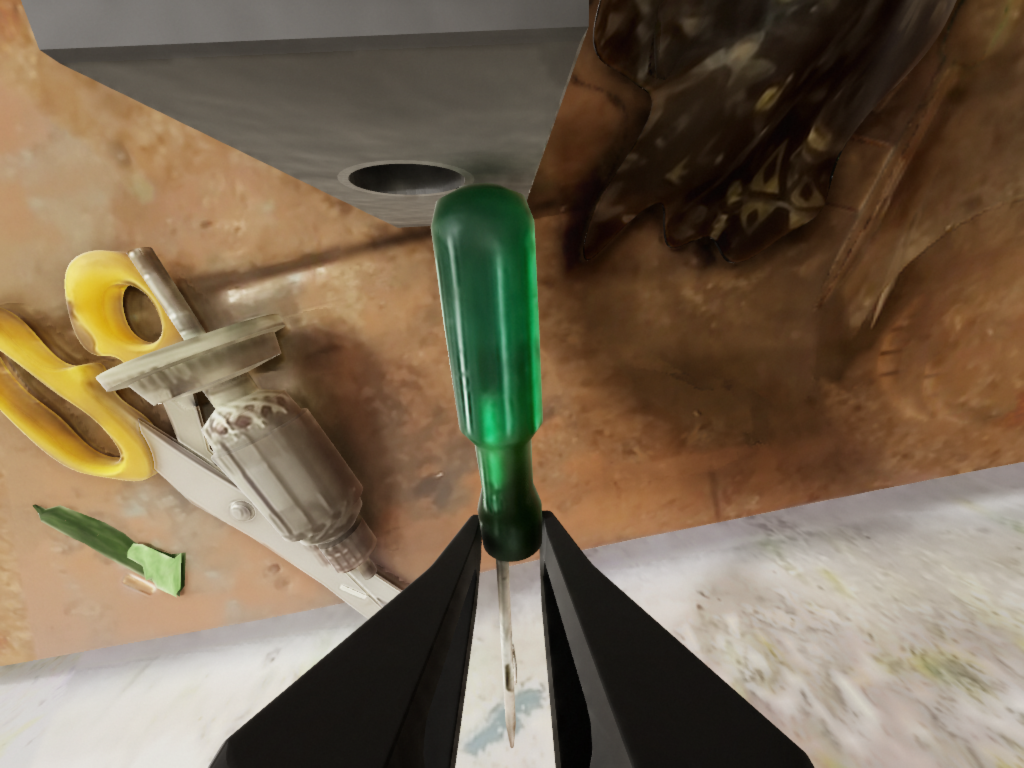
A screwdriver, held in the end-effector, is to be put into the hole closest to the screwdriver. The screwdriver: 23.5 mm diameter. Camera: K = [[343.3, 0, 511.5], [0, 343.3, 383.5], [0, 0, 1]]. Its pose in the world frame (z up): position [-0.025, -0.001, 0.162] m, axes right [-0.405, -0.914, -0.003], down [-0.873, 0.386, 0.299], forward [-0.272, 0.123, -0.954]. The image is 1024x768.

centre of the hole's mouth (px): (409, 181)
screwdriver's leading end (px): (479, 186)
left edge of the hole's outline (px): (350, 182)
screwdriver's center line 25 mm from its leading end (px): (489, 301)
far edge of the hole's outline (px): (415, 194)
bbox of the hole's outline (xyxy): [348, 163, 465, 194]
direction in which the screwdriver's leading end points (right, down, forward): [-0.07, -0.95, -0.31]
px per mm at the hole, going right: 4.4
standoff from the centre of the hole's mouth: 3 mm
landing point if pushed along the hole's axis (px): (478, 170)

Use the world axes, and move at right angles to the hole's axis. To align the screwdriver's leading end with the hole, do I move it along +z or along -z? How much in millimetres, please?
5 mm -z

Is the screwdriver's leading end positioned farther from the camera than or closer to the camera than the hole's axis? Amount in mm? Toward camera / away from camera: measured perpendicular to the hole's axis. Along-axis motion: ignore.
8 mm closer

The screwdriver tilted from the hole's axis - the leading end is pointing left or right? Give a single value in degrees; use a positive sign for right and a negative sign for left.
-1

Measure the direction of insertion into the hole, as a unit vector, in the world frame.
[0.93, -0.36, 0.00]

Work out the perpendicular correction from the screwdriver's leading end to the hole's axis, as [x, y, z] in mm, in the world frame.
[6.0, 15.7, -5.4]

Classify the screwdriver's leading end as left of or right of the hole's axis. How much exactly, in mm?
16 mm right
